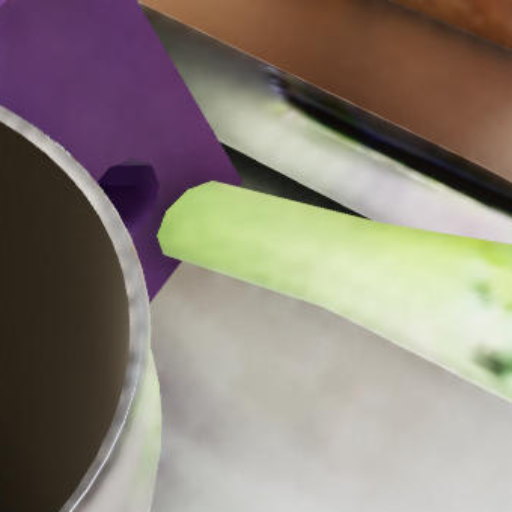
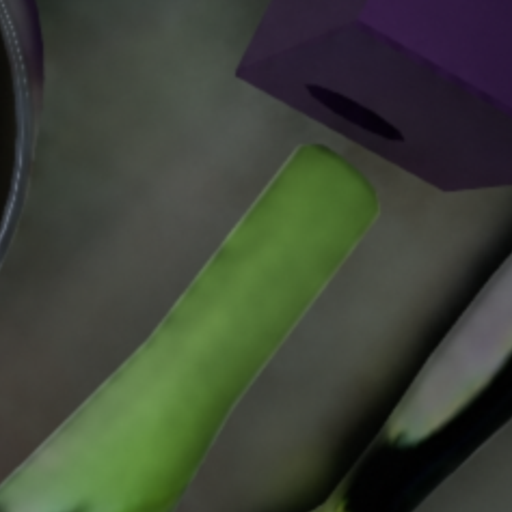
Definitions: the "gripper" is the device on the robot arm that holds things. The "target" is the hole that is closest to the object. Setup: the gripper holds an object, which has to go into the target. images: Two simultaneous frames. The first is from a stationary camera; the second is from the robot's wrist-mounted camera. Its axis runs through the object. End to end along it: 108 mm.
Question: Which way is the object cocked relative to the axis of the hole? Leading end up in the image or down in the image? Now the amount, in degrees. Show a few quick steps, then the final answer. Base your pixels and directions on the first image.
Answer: Leading end at x=186, y=217
30 mm back along its center line: x=376, y=272
If it were straight, that would be at x=405, y=223
The difference has a component of 49.3 px down in the image
At about 10.15 px/mm, that's 49.3 / 10.15 = 4.9 mm
Its back end leans asin(4.9 / 30) = 9° that way, so its leading end points up in the image
Answer: 9 degrees up
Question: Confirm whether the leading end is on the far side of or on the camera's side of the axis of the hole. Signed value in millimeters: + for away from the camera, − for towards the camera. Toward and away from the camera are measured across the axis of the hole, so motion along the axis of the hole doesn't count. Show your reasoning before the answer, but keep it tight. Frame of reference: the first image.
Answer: The first image: leading end at x=186, y=217, hole at x=122, y=200
The second image: leading end at x=350, y=165, hole at x=355, y=113
Let g be the gap along the axis, d the offset away from the first image's camera, and s the offset downward in the first image
s ≈ 1.7 mm
In the first image it looks 7.4 mm out along the axis: 0.69 g + 0.73 d - 0.01 s = 7.4
In the second image it looks 5.2 mm out along the axis: 0.97 g + 0.2 d + 0.12 s = 5.2
Solving: g = 3.8 mm, d = 6.6 mm
Answer: 6.6
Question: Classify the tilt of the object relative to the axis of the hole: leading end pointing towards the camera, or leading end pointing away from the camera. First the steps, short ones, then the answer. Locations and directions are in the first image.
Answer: If it were straight, the object would be seen about 46° from end-on
It's seen about 40° from end-on
Its back end leans 46 - 40 = 6° towards the camera, so its leading end points away from the camera
Answer: Away
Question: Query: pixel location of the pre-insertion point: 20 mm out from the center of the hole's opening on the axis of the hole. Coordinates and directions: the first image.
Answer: x=256, y=203
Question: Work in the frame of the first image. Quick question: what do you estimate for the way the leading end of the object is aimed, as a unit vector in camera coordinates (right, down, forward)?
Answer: [-0.55, -0.22, 0.80]
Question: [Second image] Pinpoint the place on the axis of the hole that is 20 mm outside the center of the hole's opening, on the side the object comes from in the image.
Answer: x=271, y=286
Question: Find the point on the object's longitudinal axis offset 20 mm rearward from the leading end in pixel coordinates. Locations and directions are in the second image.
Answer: x=236, y=313
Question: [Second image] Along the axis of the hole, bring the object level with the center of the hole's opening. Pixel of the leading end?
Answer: x=366, y=133
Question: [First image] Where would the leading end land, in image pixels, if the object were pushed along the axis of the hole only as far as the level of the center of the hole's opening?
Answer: x=163, y=216
